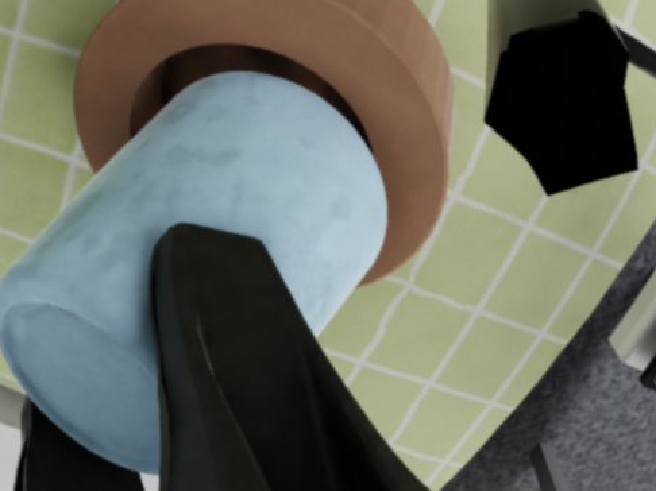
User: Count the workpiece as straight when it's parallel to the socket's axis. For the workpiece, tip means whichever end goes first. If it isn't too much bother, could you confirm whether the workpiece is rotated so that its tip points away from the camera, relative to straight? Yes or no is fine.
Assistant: Yes
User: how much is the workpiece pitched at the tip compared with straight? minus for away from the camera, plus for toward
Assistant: -5°
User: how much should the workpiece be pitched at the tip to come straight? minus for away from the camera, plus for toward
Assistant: +5°
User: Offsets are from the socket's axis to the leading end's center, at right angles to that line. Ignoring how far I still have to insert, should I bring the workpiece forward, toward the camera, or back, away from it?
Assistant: I should bring it forward.
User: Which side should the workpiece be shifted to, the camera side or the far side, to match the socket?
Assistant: The camera side, 1.8 mm.
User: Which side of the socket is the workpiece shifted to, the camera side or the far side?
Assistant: The far side, 1.8 mm.
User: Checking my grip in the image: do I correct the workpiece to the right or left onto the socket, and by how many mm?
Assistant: Left, 8.6 mm
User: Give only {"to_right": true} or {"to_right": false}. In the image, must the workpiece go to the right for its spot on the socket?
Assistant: {"to_right": false}
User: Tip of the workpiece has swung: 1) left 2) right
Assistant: 2
